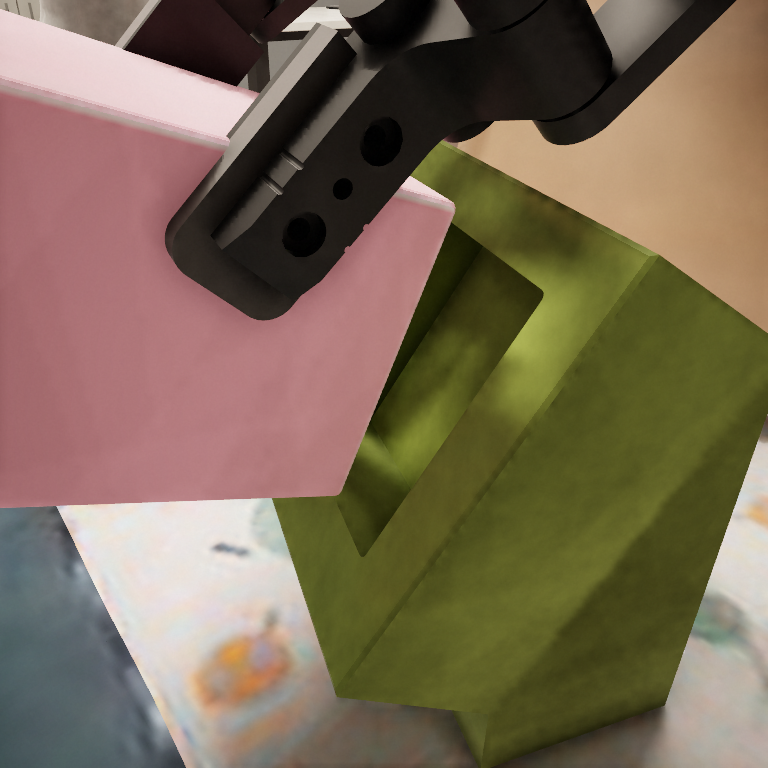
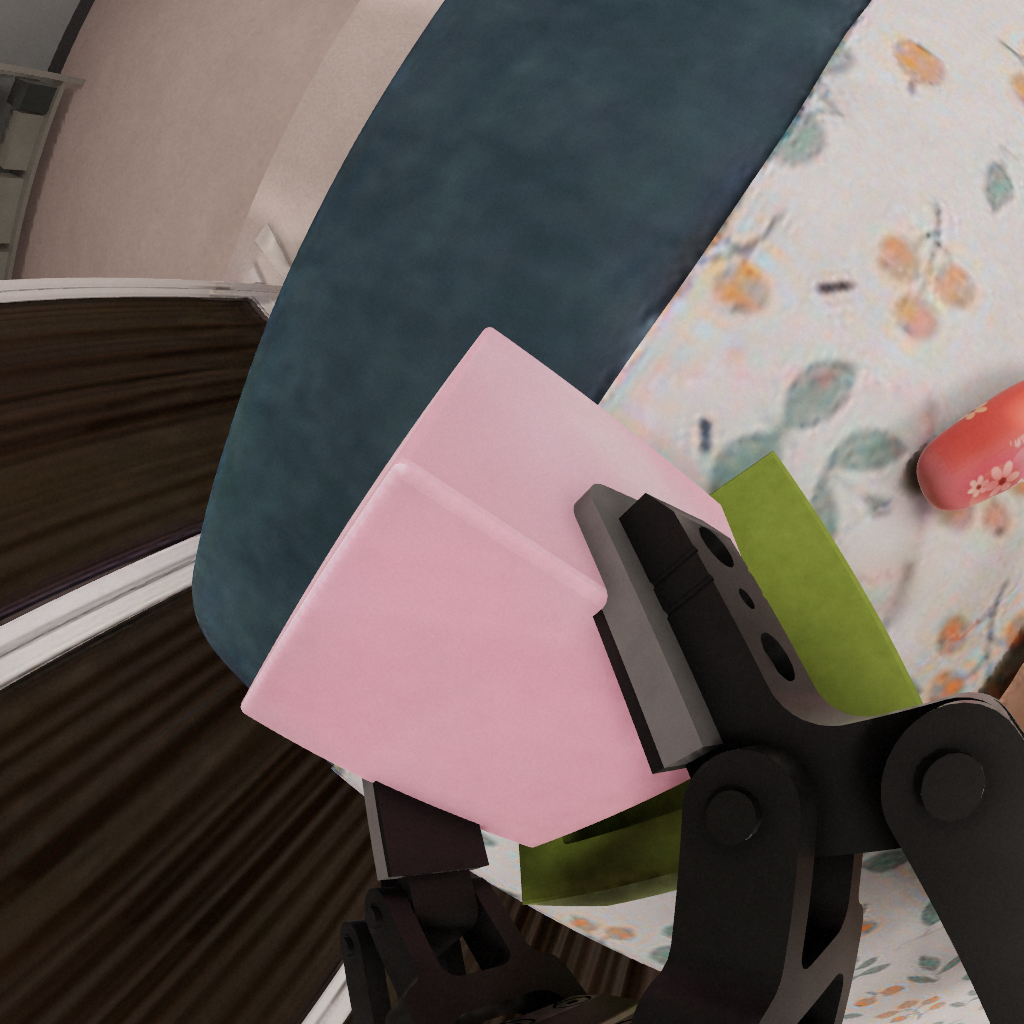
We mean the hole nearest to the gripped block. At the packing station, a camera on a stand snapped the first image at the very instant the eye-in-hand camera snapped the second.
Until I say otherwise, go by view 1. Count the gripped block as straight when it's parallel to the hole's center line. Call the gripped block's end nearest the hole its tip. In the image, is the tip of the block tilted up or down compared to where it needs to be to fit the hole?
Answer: up
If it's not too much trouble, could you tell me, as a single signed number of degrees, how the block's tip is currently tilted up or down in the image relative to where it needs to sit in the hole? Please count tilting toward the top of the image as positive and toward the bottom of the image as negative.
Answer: +15°
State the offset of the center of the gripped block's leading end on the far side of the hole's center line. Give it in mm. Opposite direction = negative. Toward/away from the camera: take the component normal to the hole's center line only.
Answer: 4.4
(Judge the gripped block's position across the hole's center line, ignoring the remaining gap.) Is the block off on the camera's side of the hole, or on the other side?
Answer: the other side
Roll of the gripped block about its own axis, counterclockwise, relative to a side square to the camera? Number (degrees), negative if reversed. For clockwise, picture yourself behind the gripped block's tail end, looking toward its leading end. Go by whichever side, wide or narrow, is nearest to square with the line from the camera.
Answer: -21
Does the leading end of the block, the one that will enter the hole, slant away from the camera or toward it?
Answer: away
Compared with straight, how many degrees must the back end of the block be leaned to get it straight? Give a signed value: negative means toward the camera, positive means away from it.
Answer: +8°
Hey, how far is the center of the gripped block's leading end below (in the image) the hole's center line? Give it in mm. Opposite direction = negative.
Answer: -6.8
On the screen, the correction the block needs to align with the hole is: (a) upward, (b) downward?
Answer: (b) downward
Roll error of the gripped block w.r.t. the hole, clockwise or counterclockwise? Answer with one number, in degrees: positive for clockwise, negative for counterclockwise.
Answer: 0
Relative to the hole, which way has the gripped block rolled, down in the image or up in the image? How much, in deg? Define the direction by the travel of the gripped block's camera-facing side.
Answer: 0°
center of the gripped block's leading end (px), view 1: (317, 287)
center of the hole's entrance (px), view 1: (386, 352)
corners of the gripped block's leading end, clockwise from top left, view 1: (296, 104), (461, 205), (341, 498), (228, 337)
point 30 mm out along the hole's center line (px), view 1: (273, 302)
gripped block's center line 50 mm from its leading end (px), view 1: (76, 251)
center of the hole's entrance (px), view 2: (654, 694)
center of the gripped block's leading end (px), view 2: (636, 679)
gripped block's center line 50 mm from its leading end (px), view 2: (445, 567)
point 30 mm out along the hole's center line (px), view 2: (587, 655)
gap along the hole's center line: 20.4 mm
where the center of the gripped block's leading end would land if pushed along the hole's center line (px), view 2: (678, 703)
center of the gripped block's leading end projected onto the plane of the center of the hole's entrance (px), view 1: (390, 321)
